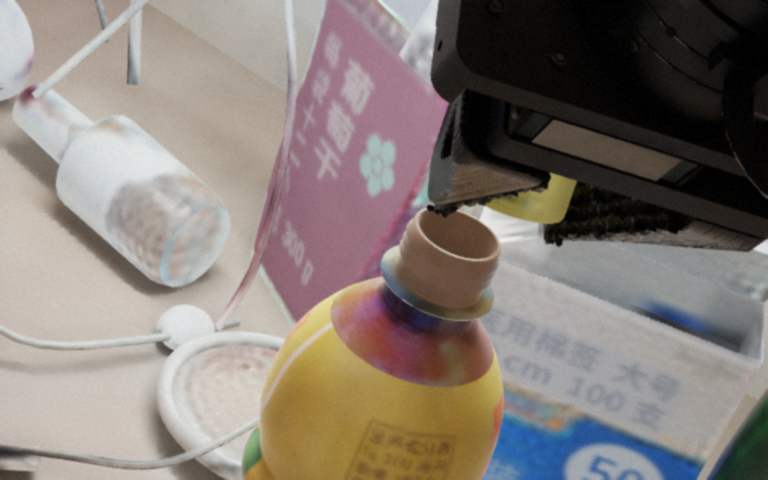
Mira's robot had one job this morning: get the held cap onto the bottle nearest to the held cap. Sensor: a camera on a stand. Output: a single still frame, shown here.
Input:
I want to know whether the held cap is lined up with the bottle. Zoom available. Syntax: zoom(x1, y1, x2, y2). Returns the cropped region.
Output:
zoom(380, 90, 700, 410)
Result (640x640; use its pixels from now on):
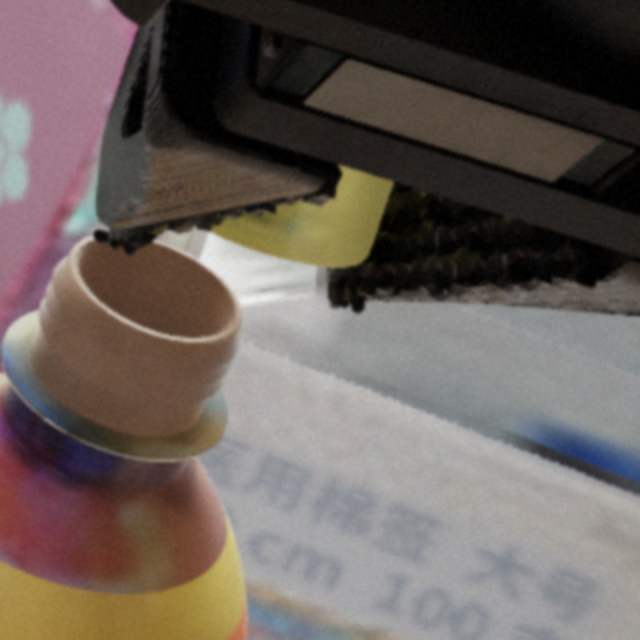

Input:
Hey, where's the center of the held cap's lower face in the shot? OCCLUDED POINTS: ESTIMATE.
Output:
(253,215)

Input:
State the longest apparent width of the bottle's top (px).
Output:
188

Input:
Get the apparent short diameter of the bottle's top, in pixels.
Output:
93

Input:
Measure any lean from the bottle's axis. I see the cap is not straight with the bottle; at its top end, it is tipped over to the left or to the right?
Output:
It is tipped to the left.

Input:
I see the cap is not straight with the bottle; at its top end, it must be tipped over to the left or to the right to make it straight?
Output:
It must be tipped to the right.

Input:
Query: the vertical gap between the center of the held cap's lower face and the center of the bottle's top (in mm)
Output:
24

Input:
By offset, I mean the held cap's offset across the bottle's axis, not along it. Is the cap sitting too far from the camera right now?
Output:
No

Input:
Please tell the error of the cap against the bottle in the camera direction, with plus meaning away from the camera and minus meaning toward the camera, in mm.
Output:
-15 mm

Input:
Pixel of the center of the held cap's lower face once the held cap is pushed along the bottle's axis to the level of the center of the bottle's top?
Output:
(186,365)

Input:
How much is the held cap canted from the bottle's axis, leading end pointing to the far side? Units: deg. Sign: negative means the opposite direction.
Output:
-12.2

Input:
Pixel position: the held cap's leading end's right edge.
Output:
(367,258)

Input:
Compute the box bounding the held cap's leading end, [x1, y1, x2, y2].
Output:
[140, 163, 367, 269]
